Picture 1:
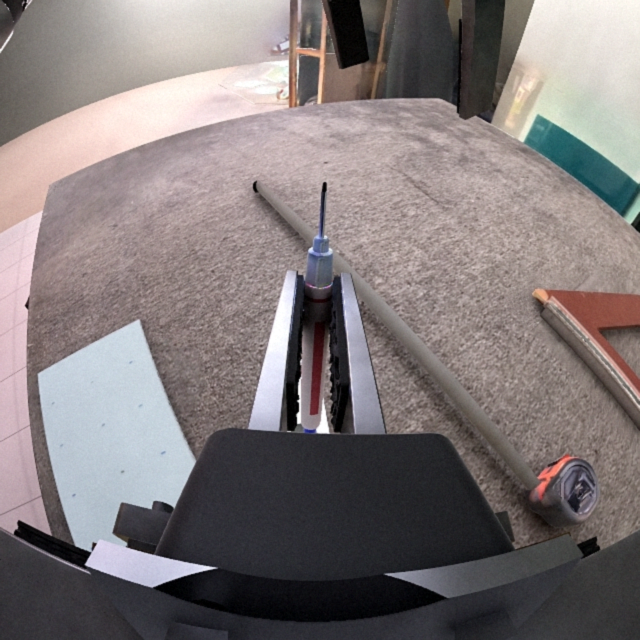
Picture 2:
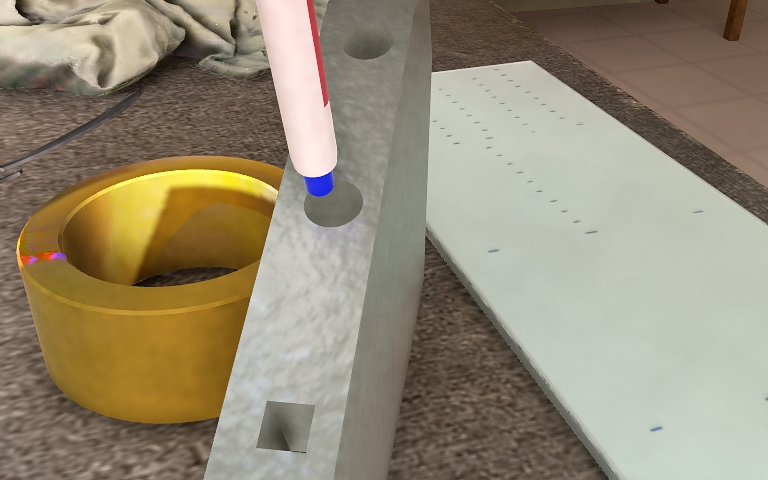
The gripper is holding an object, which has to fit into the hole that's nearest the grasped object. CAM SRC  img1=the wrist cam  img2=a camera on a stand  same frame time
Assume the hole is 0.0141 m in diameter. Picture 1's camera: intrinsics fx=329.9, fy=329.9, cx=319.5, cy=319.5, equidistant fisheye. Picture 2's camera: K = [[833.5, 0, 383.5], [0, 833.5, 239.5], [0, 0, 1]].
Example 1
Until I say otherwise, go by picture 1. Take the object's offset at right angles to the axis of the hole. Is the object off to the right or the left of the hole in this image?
The right

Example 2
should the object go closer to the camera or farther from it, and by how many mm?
farther from the camera, 1.8 mm

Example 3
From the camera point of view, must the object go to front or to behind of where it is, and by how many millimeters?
To behind, 1.8 mm

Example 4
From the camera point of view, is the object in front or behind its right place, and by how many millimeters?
In front, 1.8 mm

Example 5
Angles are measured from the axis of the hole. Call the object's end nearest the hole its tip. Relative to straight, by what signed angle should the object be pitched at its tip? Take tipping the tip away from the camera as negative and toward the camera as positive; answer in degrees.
+5°

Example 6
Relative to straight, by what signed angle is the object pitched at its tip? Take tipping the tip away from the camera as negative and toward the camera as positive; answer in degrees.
-5°
